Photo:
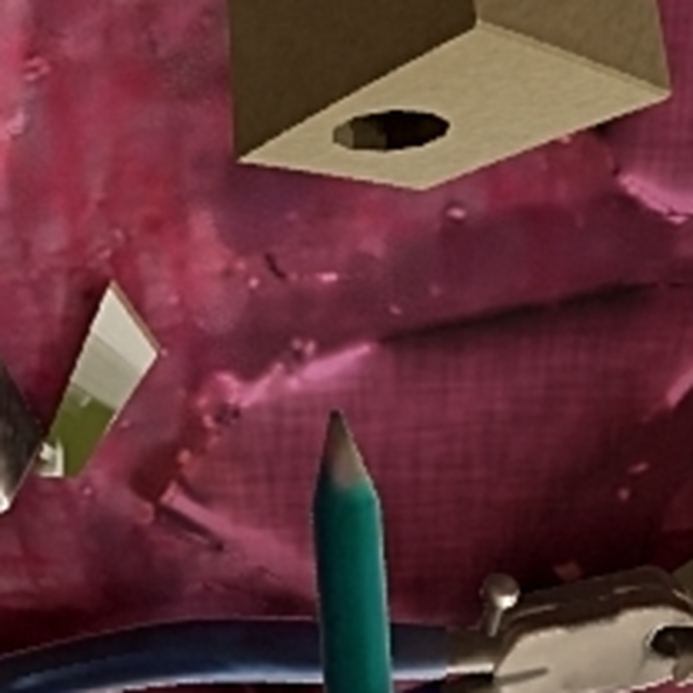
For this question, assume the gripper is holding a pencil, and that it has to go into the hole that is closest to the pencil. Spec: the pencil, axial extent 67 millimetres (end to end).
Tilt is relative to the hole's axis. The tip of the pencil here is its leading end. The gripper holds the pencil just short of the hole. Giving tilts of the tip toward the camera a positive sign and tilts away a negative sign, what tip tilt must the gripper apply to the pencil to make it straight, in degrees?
+4°
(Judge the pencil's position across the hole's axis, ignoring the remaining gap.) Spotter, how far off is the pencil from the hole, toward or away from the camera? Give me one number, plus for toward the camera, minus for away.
-1.8 mm
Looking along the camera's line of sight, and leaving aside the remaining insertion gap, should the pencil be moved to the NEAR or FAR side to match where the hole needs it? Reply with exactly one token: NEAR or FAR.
NEAR
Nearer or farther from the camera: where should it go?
nearer
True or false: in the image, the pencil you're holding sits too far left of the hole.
True
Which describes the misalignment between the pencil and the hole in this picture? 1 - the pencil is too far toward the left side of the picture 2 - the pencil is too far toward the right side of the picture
1
